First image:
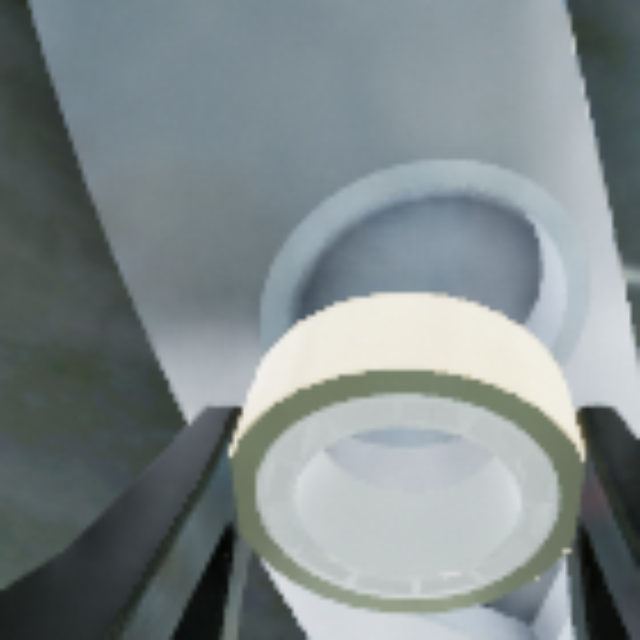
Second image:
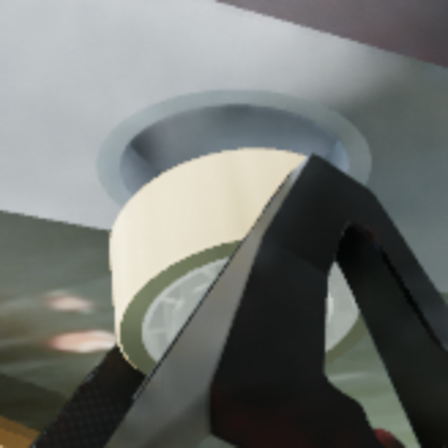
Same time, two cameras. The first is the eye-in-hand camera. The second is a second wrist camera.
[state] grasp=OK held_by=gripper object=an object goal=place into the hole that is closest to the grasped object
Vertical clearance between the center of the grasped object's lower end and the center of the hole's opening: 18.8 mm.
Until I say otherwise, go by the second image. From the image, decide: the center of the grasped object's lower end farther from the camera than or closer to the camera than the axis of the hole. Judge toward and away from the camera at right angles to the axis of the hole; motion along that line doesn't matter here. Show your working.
The second image: leading end at [235, 235], hole at [234, 172]
The first image: leading end at [409, 424], hole at [433, 316]
Let g be the gap along the axis, d the offset away from the second image's camera, and s the offset to the right in the second image
s ≈ 0.1 mm
In the second image it looks 10.7 mm out along the axis: 0.84 g + 0.54 d = 10.7
In the first image it looks -9.4 mm across the axis (right is positive): 0.96 d - 0.27 s = -9.4
Solving: g = 19.0 mm, d = -9.8 mm
Answer: Closer
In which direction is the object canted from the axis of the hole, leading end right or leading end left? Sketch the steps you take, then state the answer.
Leading end at [235, 235]
10 mm back along its center line: [245, 283]
If it were straight, that would be at [236, 290]
The difference has a component of 8.9 px right
At about 6.2 px/mm, that's 8.9 / 6.2 = 1.4 mm
Its tail end leans asin(1.4 / 10) = 8° that way, so its leading end points left
Answer: Left
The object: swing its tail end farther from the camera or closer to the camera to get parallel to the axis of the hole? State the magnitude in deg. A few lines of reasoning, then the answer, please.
If it were straight, the object would be seen about 62° from end-on
It's seen about 51° from end-on
Its tail end leans 62 - 51 = 11° closer to the camera, so its leading end points farther from the camera
Answer: Farther, 11°
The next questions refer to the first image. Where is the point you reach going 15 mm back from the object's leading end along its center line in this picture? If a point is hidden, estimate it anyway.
[407, 496]
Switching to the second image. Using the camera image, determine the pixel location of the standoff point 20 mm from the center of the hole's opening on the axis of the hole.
[235, 268]
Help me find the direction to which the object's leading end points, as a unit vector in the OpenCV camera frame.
[-0.17, -0.69, 0.70]
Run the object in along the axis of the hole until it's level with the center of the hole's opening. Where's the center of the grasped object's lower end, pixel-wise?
[234, 143]
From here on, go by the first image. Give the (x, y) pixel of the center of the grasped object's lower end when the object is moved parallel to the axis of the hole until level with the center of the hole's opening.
[383, 354]
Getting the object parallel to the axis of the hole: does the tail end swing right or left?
Right
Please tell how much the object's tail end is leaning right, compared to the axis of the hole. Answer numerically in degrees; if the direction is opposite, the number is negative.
-13
